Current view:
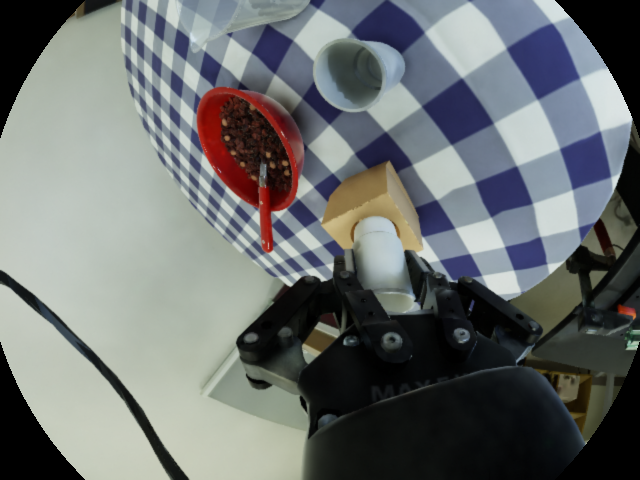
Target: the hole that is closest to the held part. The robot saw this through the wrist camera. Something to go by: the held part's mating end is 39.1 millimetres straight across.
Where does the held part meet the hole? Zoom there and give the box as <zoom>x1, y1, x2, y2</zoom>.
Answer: <zoom>280, 170, 450, 340</zoom>
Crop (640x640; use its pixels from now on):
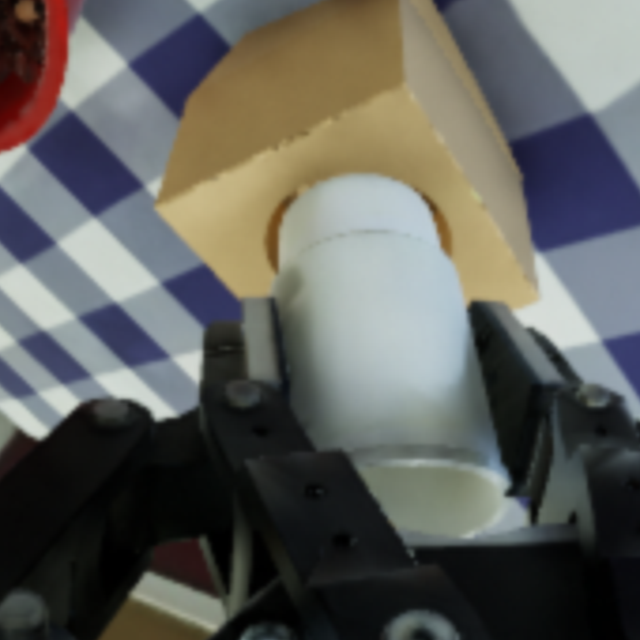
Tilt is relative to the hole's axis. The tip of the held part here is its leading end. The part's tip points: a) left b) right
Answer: a
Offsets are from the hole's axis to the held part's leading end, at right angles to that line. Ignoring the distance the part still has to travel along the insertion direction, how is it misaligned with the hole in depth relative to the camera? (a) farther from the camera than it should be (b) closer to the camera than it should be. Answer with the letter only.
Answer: b
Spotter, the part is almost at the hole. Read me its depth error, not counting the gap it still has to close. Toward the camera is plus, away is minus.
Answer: +15.1 mm
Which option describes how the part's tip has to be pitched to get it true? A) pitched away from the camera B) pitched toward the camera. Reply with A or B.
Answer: A
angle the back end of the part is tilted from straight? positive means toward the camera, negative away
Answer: -7.5°
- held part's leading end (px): (354, 217)
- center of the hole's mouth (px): (358, 248)
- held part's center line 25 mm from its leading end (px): (365, 310)
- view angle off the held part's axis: 48.3°
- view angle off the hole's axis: 42.4°
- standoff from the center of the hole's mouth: 6.5 mm
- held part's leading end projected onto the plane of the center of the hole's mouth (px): (355, 198)
